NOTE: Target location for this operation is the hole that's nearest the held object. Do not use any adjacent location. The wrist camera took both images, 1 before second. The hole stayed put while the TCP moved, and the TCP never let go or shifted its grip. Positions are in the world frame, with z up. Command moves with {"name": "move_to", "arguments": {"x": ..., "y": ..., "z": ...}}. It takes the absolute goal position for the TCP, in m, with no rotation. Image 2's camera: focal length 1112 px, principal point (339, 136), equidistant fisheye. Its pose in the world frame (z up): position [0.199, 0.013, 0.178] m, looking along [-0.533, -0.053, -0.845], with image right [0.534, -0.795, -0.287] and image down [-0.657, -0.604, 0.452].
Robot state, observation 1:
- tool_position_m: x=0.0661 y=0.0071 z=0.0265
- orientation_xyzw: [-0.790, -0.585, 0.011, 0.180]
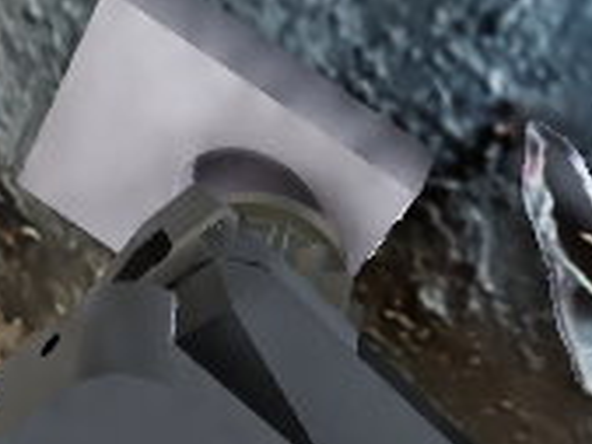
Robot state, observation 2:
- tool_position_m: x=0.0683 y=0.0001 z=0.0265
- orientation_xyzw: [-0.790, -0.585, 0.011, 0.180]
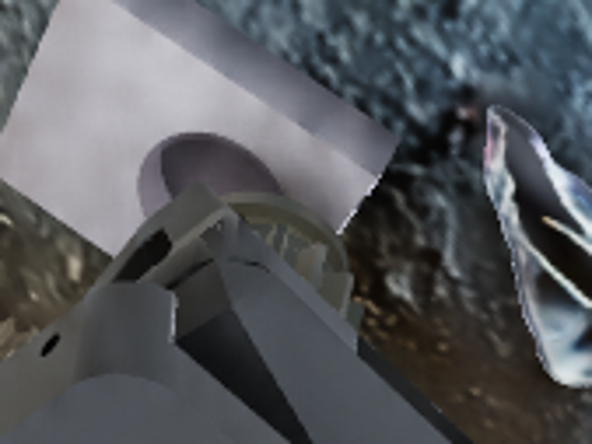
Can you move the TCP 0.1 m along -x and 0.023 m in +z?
{"name": "move_to", "arguments": {"x": -0.0317, "y": 0.0001, "z": 0.0495}}
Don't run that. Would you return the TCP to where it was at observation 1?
{"name": "move_to", "arguments": {"x": 0.0661, "y": 0.0071, "z": 0.0265}}
